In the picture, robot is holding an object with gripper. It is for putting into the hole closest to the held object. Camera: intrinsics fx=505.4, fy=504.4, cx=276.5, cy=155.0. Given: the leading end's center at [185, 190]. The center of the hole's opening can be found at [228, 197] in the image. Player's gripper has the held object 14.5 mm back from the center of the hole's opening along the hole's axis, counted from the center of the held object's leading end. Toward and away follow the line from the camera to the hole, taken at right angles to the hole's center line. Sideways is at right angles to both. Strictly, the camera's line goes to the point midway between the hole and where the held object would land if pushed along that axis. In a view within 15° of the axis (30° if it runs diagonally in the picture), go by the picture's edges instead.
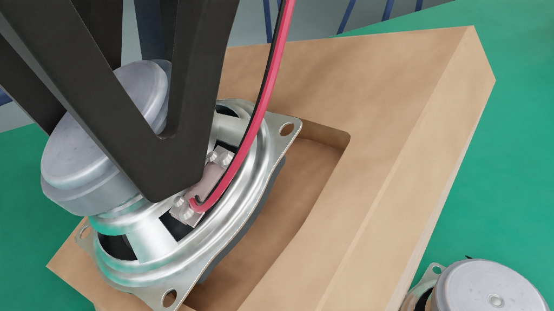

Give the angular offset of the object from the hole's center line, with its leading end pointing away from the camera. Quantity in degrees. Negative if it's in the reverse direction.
+3
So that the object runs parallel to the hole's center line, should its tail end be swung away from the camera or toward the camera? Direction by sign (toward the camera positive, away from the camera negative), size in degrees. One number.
-3
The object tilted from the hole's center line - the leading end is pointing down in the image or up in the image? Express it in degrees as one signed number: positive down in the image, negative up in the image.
-1
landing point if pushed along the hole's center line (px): [214, 216]
